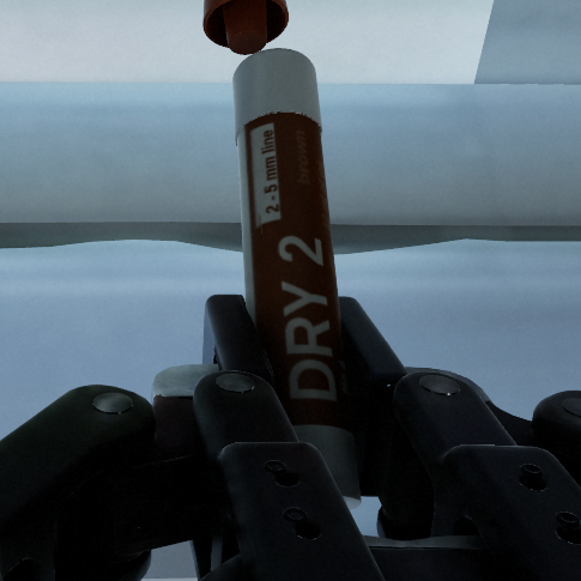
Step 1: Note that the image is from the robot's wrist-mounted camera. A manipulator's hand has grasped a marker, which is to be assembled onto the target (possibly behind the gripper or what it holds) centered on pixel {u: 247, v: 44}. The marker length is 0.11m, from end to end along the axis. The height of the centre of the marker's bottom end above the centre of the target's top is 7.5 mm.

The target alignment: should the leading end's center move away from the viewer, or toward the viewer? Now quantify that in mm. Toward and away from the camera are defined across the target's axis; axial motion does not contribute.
1.7 mm toward

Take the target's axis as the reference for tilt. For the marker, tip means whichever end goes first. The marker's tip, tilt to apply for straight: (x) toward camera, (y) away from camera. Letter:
x

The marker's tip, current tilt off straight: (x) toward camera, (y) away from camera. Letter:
y
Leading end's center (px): (273, 74)
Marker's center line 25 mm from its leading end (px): (281, 171)
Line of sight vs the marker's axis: 50°
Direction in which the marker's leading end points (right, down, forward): [0.02, -0.88, 0.48]
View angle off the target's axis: 54°
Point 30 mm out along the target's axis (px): (258, 165)
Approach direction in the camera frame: [-0.02, -0.92, 0.39]
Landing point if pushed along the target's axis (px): (270, 45)
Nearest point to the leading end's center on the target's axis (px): (250, 72)
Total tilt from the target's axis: 6°
